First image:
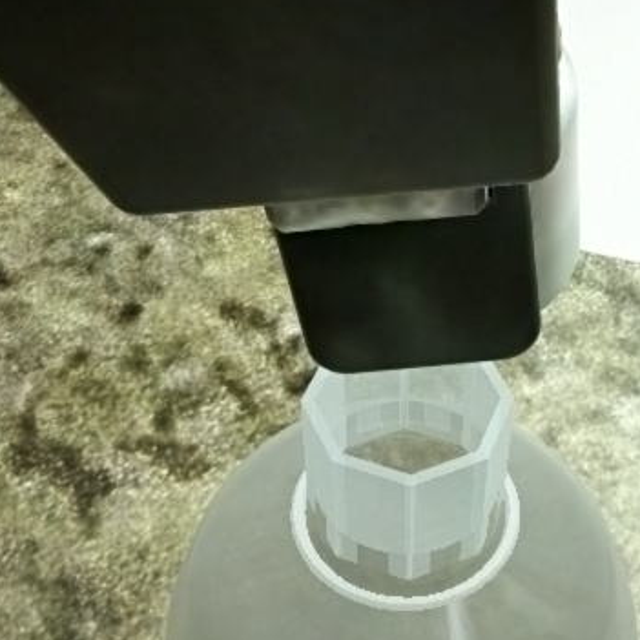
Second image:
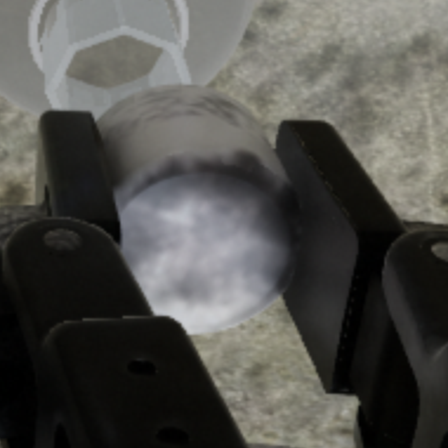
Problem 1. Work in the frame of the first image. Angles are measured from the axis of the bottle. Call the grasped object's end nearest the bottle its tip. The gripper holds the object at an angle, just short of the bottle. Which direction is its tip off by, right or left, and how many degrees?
Right, 5.8 degrees

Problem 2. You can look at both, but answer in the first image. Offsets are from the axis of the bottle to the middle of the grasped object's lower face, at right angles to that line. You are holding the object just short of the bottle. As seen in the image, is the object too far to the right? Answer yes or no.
Yes

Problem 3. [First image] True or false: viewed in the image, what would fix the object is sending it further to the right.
False

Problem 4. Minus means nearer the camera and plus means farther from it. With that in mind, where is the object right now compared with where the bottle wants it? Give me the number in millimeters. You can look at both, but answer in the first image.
+6.4 mm

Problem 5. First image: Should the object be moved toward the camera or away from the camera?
toward the camera

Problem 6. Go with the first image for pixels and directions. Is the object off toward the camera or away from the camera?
away from the camera
